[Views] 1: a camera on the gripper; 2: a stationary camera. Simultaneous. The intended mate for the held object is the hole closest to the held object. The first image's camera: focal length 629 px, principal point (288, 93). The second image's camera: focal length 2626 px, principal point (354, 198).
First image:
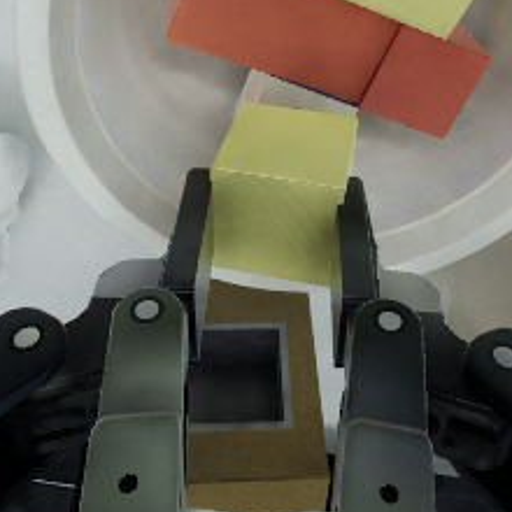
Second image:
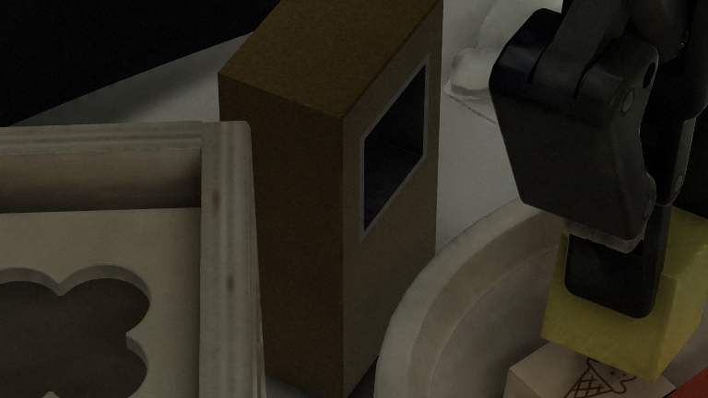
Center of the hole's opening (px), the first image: (229, 372)
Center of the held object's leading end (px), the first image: (283, 236)
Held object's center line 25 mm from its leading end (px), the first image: (288, 157)
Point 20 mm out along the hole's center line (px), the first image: (229, 328)
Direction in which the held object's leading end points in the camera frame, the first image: [-0.05, 0.87, 0.50]
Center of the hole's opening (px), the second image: (394, 147)
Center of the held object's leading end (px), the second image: (574, 258)
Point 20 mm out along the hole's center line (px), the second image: (465, 174)
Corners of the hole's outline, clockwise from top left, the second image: (425, 63), (423, 155), (363, 232), (364, 139)
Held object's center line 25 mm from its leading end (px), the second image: (670, 295)
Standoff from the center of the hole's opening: 57 mm
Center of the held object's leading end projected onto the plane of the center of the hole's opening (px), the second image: (368, 179)
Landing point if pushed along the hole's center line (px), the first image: (274, 374)
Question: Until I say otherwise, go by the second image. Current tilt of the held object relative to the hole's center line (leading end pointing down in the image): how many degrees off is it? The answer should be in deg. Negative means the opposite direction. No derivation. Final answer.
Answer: 0
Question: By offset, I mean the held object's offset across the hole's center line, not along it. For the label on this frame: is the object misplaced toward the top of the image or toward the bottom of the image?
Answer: Bottom
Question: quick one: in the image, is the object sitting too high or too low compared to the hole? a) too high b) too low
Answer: b
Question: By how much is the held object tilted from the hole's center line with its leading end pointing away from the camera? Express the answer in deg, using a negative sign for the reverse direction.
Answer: 0
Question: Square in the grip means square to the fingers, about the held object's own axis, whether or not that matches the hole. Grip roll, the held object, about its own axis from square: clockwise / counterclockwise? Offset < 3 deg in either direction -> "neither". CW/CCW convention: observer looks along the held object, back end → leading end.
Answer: Clockwise
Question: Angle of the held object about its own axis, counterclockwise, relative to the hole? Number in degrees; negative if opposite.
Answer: -15
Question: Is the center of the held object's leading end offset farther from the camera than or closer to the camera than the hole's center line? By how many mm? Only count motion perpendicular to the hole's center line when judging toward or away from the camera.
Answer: Closer, 10 mm
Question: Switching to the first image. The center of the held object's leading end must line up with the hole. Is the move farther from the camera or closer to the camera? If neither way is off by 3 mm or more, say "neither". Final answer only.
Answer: neither
